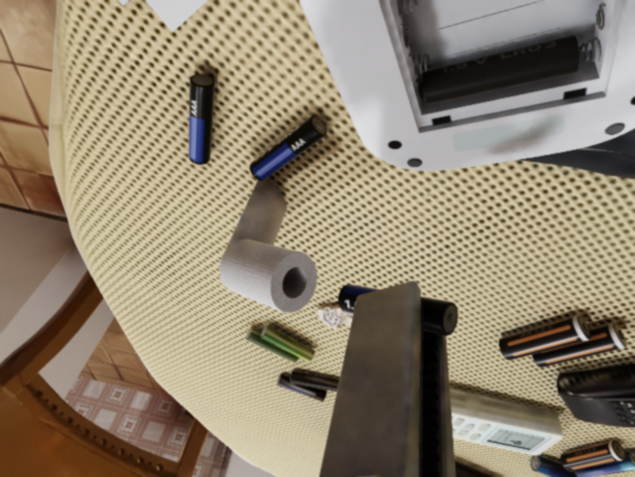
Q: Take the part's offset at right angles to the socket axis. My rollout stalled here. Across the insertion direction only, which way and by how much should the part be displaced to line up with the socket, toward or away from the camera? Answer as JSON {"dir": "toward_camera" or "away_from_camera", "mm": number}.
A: {"dir": "toward_camera", "mm": 8.8}

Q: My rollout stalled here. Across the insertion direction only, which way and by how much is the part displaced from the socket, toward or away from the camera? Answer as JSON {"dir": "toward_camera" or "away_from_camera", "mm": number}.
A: {"dir": "away_from_camera", "mm": 8.8}

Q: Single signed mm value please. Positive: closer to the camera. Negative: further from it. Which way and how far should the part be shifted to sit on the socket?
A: 8.8

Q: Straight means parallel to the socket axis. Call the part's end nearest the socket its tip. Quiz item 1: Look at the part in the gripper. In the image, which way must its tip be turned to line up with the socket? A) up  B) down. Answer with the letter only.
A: A
